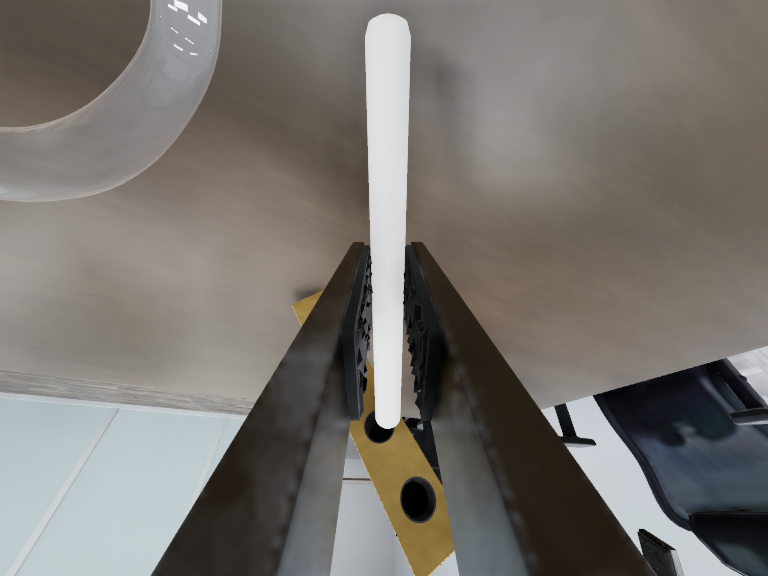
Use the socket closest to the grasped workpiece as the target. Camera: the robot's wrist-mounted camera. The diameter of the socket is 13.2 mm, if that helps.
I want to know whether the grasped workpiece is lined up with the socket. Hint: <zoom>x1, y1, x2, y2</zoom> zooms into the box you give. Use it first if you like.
<zoom>310, 310, 460, 460</zoom>
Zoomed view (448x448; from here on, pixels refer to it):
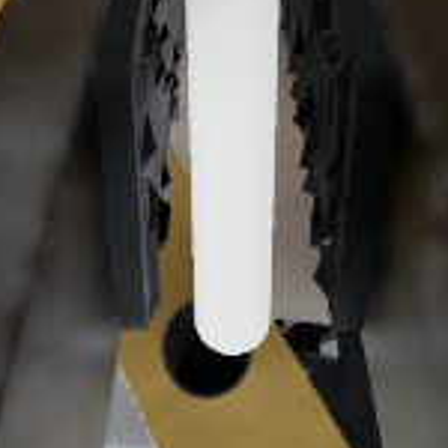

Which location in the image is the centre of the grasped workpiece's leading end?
[232, 323]

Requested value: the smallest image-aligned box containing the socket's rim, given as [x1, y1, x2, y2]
[165, 300, 249, 394]

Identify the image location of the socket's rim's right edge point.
[249, 345]

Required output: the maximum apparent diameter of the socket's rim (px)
94 px

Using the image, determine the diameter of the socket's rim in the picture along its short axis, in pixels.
83 px

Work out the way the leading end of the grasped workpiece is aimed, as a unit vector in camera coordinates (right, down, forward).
[0.01, 0.90, 0.43]

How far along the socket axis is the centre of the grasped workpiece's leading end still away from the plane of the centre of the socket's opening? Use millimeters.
Unclear when looking along the axis: roughly 0 to 12 mm. A side view would help.

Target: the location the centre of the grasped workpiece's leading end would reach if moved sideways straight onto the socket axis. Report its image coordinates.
[206, 339]

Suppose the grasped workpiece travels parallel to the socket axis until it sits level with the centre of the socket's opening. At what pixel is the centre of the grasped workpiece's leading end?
[232, 329]

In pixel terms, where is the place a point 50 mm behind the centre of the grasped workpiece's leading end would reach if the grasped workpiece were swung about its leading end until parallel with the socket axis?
[224, 206]

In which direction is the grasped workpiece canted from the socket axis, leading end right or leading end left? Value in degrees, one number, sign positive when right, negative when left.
-1

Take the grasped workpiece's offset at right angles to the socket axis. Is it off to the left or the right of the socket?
right

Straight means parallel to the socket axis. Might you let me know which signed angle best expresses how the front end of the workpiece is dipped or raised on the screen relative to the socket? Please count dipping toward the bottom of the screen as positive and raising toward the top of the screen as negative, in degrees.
+25°

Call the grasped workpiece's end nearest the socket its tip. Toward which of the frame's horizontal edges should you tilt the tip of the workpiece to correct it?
Toward the top edge

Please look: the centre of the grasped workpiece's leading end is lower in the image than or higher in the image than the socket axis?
Higher

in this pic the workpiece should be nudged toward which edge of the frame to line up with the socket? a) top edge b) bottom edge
b
